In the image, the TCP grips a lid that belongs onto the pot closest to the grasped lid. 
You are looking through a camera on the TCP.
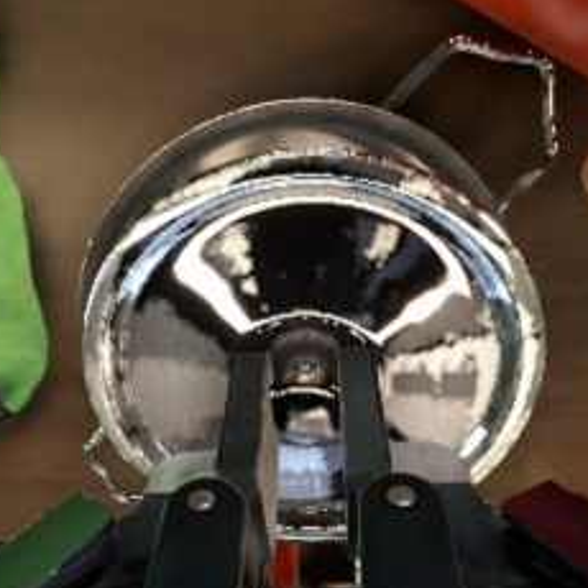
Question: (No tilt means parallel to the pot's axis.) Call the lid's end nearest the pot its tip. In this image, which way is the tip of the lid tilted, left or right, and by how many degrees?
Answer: Right, 7 degrees
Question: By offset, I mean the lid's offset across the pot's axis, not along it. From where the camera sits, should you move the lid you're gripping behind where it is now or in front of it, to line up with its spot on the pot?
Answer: In front
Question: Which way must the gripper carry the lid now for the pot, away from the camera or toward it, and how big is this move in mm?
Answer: Toward the camera, 6 mm.
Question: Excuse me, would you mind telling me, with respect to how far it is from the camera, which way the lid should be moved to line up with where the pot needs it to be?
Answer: Nearer the camera
